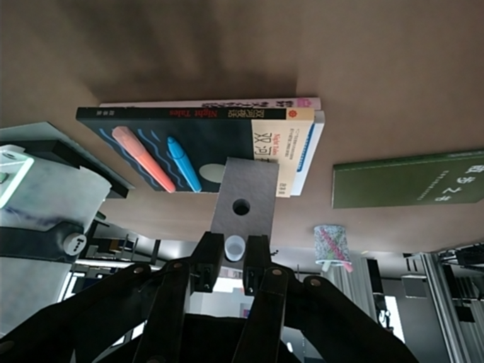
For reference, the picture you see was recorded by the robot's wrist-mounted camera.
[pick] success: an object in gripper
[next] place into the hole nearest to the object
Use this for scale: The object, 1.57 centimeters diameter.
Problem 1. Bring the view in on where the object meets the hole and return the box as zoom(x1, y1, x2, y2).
zoom(180, 210, 280, 310)
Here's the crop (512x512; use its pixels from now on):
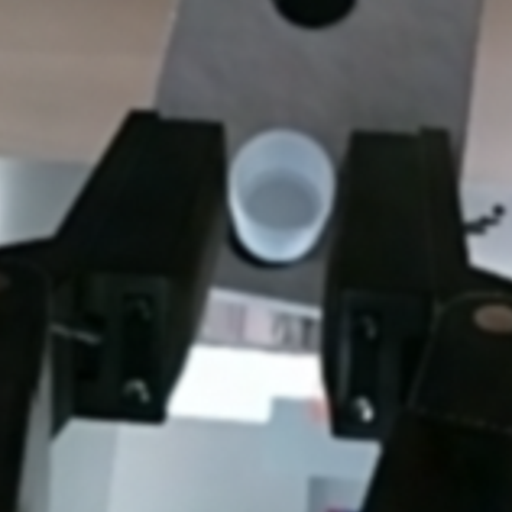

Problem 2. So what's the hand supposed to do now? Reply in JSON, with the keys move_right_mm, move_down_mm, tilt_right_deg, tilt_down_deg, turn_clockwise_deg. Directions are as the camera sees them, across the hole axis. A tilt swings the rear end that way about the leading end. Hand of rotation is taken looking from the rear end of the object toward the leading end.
{"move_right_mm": -1.8, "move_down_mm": 0.0, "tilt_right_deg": -4, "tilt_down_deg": 0, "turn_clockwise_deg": 0}

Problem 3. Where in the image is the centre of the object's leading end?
(279, 214)

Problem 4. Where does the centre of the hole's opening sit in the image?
(269, 215)

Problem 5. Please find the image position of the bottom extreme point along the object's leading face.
(278, 261)

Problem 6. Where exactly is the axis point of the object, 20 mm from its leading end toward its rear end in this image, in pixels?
(281, 194)

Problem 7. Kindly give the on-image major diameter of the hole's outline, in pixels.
104

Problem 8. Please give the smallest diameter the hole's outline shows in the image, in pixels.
99

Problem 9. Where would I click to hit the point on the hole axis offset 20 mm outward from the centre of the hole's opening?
(261, 195)

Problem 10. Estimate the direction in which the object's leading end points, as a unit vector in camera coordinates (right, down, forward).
[-0.04, 0.44, 0.89]

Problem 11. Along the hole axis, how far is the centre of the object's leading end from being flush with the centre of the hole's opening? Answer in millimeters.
Hard to tell from nearly end-on: probably 0 to 17 mm. A look from the side would settle it.

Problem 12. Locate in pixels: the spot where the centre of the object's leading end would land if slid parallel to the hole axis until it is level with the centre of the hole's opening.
(280, 215)
